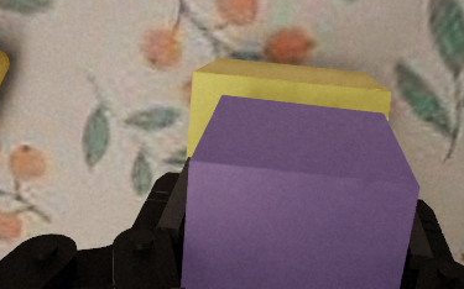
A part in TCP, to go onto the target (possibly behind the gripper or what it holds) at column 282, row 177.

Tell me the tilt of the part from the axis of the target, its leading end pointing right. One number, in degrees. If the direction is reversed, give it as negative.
1
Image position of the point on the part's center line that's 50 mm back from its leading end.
[291, 273]
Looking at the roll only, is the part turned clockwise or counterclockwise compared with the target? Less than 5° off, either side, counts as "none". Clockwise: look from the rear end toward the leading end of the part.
none
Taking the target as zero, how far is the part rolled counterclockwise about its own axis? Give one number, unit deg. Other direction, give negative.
-1
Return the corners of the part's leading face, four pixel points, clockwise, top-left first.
[221, 94], [384, 112], [359, 255], [209, 238]
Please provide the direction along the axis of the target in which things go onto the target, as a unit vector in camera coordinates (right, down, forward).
[0.00, -0.13, 0.99]
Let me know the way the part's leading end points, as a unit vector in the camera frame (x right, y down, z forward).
[0.02, -0.28, 0.96]
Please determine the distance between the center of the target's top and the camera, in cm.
19.2 cm
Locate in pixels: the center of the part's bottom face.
[293, 178]
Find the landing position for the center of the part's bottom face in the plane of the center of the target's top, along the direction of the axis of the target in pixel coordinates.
[293, 161]
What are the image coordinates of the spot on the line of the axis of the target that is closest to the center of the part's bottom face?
[282, 195]
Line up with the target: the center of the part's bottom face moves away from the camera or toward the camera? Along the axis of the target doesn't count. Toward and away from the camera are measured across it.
Away
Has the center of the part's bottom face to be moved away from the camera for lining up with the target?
Yes
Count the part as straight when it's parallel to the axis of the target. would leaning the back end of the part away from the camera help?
no
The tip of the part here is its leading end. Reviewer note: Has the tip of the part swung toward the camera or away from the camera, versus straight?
The tip has swung 9° toward the camera.
